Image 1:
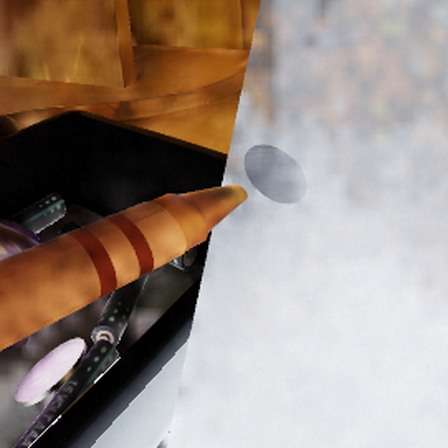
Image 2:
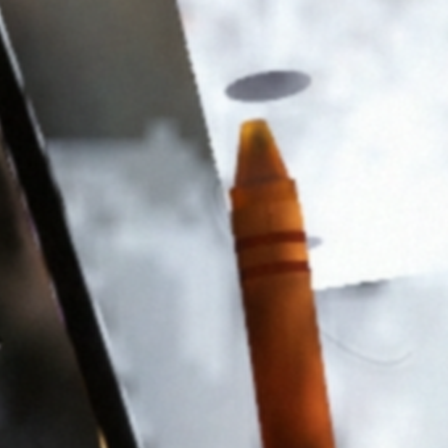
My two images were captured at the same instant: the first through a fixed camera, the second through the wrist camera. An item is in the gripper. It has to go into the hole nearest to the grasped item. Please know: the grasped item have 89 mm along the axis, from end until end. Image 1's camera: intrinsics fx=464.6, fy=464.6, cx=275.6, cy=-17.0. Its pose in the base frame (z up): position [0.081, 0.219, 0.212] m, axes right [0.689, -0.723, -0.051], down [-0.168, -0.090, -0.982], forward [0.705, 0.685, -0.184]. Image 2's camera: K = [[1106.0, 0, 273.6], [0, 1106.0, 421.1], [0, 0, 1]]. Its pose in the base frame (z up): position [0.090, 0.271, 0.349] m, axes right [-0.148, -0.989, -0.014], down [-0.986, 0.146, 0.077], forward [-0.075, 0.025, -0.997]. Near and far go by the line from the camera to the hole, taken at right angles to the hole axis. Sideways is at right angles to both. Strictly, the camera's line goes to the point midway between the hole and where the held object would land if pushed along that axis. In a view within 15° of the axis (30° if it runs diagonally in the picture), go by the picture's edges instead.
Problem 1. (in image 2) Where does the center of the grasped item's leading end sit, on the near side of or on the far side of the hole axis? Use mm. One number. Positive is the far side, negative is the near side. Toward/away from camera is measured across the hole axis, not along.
+3.8

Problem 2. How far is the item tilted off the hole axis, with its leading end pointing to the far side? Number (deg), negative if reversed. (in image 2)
-14

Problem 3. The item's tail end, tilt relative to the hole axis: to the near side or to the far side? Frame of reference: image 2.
far side
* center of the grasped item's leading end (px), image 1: (240, 191)
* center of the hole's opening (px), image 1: (273, 173)
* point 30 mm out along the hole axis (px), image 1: (104, 195)
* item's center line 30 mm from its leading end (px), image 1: (47, 280)
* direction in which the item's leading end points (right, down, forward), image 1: [0.70, -0.02, 0.72]
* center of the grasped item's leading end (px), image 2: (253, 121)
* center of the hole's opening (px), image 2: (268, 86)
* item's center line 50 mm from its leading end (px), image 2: (295, 422)
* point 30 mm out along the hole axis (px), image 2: (293, 253)
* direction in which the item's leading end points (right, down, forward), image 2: [-0.14, -0.99, 0.07]
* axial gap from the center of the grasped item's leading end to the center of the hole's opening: 3.4 mm
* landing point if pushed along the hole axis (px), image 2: (250, 103)
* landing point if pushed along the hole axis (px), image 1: (255, 188)
